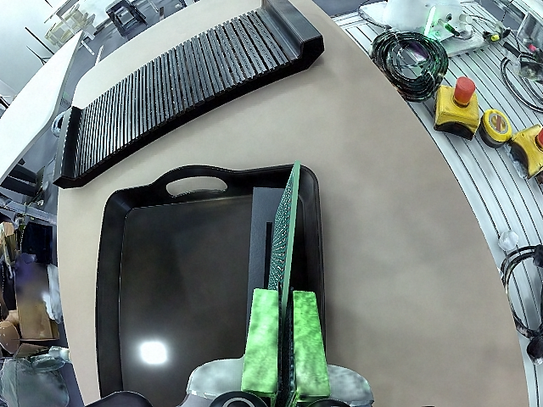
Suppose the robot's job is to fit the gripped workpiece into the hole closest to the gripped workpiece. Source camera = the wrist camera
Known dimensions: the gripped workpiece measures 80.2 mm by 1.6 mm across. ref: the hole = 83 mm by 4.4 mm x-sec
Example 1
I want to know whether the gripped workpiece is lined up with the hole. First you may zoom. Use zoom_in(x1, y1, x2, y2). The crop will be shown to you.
zoom_in(110, 120, 370, 380)
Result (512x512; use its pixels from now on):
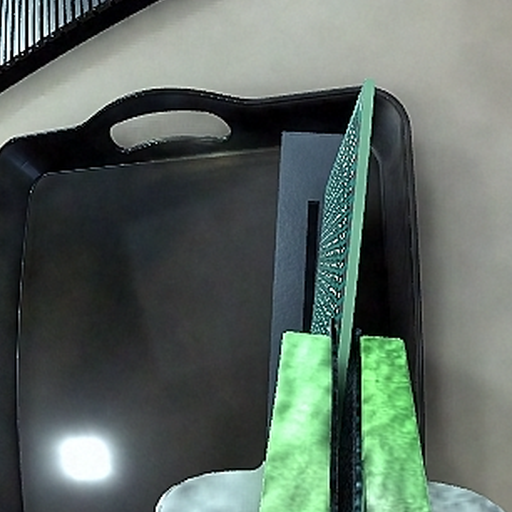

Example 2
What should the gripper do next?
Roll the gripped workpiece 3° counterclockwise, as seen from its tail end. Move the gripped workpiece 3 mm left and 6 mm down in the image. Then guide it straight in.
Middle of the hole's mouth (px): (309, 310)
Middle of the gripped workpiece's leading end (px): (317, 294)
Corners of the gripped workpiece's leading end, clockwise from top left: (325, 188), (330, 188), (308, 397), (303, 396)
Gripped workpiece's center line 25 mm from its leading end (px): (319, 298)
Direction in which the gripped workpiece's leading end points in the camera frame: [-0.04, 0.19, 0.98]

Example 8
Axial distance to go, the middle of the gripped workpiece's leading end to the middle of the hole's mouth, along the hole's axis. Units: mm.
Can't tell exactly from nearly end-on: probably 0 to 6 mm. A side view would settle it.
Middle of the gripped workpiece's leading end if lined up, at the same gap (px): (309, 310)
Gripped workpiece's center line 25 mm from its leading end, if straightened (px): (320, 297)
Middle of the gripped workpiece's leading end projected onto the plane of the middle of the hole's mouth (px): (316, 293)
